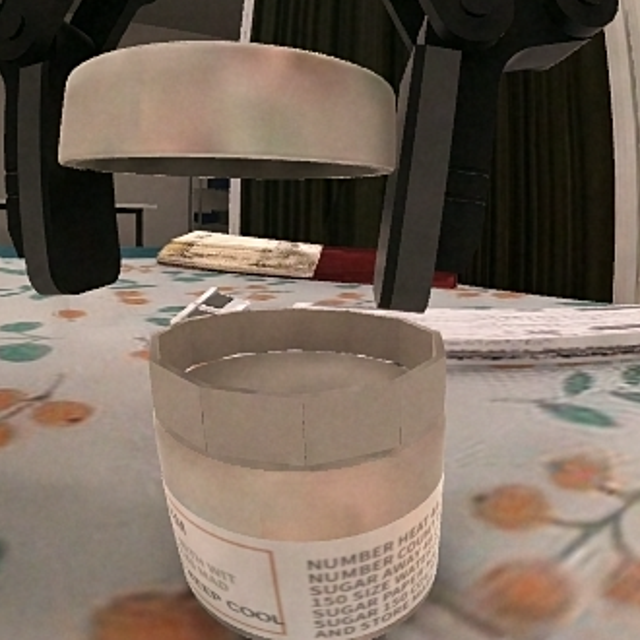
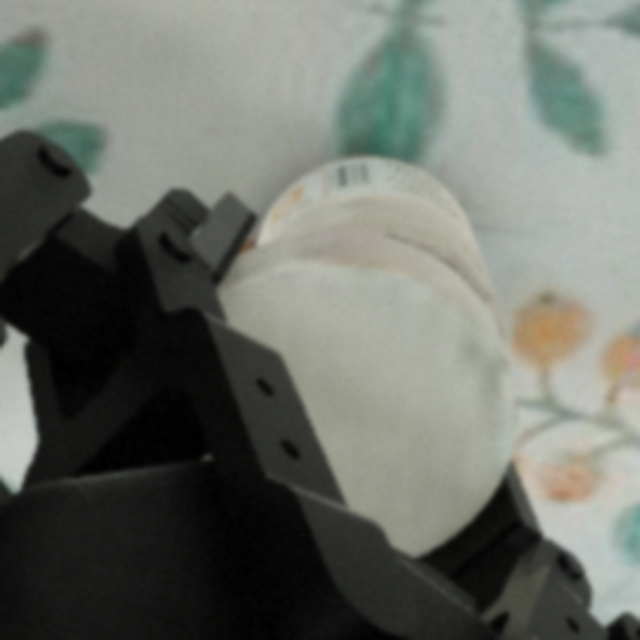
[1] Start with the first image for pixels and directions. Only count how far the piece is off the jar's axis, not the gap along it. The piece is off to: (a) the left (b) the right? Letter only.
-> a

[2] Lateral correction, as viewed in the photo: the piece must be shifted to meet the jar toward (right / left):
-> Right
